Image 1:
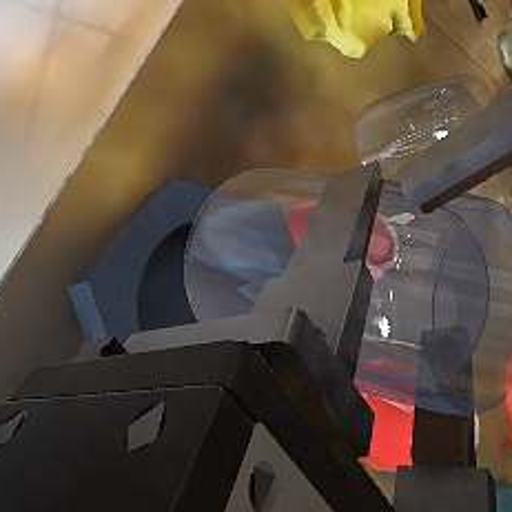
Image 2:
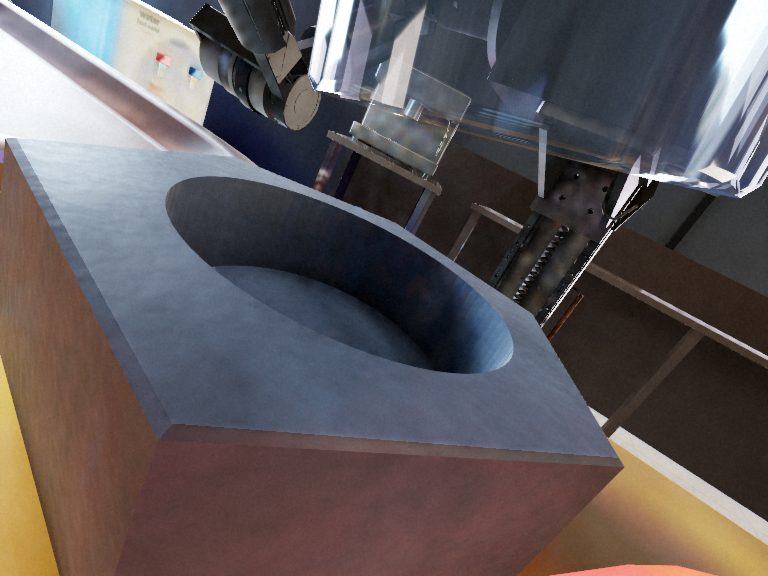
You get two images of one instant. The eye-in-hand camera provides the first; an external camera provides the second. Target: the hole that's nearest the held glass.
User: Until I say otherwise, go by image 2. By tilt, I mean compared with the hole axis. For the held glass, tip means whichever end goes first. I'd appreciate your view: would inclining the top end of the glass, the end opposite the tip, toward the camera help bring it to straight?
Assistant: No
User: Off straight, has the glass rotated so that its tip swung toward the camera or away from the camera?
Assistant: Away from the camera
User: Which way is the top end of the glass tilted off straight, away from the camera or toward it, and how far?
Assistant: Toward the camera, 5 degrees
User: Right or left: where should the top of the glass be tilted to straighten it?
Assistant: right
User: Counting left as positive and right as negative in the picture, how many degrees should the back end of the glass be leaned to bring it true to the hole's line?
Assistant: -12°
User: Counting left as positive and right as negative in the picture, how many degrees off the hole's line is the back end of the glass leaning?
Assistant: 12°
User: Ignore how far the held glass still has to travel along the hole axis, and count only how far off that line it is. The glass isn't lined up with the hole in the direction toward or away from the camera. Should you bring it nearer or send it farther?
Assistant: Farther
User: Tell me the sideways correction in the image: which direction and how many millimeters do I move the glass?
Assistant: Left, 16.2 mm
